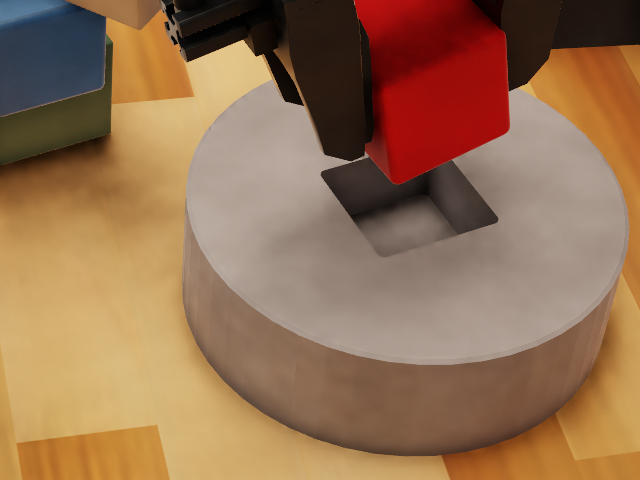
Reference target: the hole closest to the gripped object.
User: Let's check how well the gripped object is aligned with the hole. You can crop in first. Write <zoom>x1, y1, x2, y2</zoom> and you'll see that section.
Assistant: <zoom>230, 0, 590, 360</zoom>
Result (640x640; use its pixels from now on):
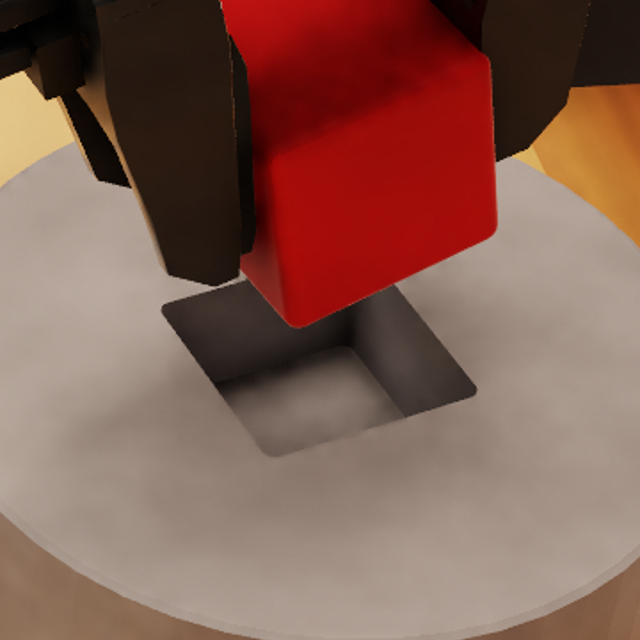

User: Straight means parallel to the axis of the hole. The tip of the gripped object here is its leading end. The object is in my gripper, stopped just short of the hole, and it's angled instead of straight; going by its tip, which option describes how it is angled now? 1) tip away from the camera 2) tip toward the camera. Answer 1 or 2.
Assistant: 1

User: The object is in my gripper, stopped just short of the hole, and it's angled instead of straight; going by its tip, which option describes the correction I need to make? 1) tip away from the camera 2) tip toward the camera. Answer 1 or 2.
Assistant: 2

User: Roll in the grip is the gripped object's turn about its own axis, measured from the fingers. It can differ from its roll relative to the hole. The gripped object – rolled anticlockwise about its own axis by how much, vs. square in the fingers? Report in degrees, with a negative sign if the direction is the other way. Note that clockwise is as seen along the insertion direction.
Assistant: 2.6

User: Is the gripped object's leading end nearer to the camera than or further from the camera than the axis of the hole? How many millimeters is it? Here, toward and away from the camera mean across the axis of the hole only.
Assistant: 0 mm

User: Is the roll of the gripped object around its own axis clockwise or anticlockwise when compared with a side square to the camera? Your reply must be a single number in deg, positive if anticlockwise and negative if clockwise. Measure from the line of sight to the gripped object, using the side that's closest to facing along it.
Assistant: 27.6

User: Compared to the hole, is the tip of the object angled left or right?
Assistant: Right.

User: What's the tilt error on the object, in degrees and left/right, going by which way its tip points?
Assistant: 10.2° right
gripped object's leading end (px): (335, 218)
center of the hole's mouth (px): (317, 349)
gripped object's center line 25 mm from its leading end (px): (321, 63)
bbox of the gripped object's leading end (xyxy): [172, 105, 502, 338]
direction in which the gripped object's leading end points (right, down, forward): [0.10, 0.68, 0.73]
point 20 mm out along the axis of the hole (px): (336, 230)
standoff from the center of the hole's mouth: 22 mm
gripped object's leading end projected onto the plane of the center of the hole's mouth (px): (315, 348)
